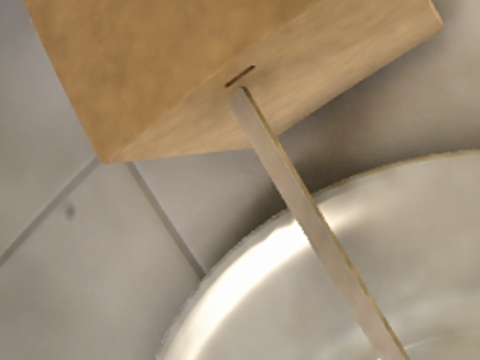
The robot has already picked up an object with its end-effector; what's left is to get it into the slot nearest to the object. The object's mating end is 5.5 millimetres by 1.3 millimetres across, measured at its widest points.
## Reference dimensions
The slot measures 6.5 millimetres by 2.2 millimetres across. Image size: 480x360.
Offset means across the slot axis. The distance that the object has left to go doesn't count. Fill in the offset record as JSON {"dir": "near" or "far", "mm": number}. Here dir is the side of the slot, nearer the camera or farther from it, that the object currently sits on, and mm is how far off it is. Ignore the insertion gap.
{"dir": "far", "mm": 5.2}
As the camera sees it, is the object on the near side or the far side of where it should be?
the far side
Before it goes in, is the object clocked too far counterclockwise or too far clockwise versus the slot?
counterclockwise
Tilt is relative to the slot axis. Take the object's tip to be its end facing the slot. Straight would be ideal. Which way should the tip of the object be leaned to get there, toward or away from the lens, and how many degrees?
Toward the lens, 6°
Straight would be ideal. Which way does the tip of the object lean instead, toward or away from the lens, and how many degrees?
Away from the lens, 6°
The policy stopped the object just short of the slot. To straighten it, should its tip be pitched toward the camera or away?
Its tip should be pitched toward the camera.
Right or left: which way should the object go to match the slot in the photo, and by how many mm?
Right, 1.9 mm
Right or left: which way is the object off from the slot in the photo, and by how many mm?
Left, 1.9 mm
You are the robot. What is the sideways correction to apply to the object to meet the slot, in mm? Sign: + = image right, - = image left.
+1.9 mm
